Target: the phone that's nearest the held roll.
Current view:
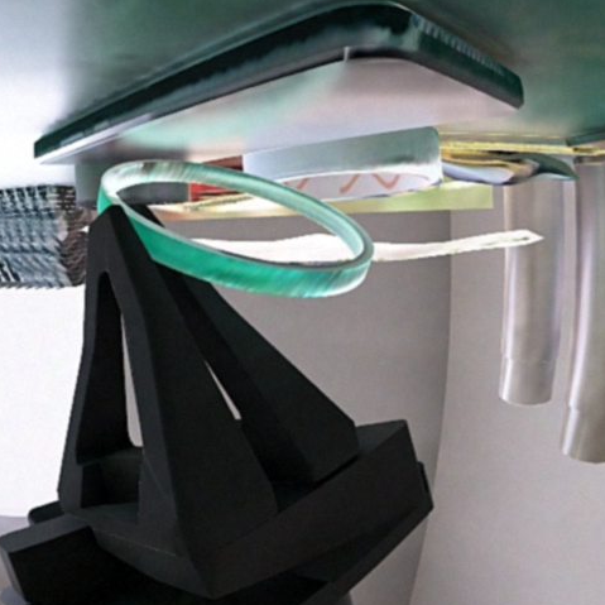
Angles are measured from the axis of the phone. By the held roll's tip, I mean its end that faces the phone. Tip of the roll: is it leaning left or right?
Right.

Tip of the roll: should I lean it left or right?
Left.

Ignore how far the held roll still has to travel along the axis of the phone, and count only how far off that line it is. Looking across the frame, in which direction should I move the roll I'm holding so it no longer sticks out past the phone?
To the left.

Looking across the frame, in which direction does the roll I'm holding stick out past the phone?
To the right.

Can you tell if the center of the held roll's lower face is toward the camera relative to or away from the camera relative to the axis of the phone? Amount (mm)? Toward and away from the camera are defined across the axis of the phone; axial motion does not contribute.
Can't tell exactly from this view: probably between 7 mm toward and 4 mm away. I'd look again from closer, or from another side.

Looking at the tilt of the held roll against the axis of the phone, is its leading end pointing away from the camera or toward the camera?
toward

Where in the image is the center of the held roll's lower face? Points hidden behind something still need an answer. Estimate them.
(240, 204)

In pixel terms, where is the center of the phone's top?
(232, 137)

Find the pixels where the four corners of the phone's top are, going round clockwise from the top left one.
(29, 165), (383, 45), (532, 113), (186, 165)

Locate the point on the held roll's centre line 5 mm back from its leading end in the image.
(236, 219)

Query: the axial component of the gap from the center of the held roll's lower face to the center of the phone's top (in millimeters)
20 mm

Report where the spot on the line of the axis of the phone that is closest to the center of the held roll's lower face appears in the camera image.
(235, 204)
